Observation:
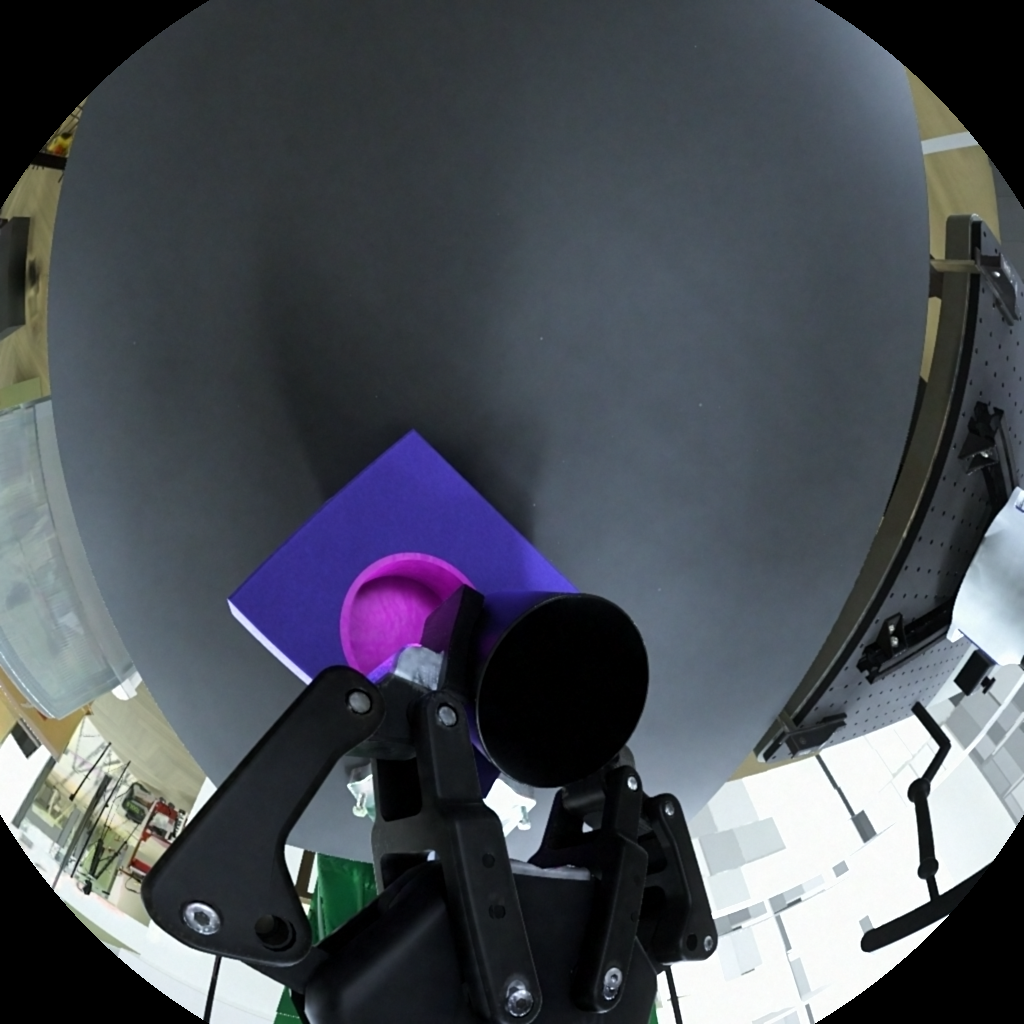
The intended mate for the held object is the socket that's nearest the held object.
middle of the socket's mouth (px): [421, 630]
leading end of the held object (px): [490, 657]
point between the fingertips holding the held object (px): [523, 639]
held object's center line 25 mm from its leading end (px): [522, 672]
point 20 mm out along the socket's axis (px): [445, 621]
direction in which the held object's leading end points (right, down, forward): [-0.43, 0.13, 0.89]
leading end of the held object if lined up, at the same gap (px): [427, 628]
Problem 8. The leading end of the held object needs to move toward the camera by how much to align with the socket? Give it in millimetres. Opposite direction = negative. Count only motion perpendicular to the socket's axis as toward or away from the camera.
21.1
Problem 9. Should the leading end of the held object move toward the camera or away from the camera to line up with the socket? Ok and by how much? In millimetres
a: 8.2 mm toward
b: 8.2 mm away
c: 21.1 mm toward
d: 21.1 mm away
c
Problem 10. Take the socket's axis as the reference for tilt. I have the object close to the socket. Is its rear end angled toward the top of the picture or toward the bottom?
Bottom
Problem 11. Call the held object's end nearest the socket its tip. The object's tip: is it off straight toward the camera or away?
Away, by 12.6°.
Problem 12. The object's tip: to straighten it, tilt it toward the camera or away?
Toward, by 12.6°.
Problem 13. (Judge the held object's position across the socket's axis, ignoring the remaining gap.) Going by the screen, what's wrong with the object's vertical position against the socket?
It's low
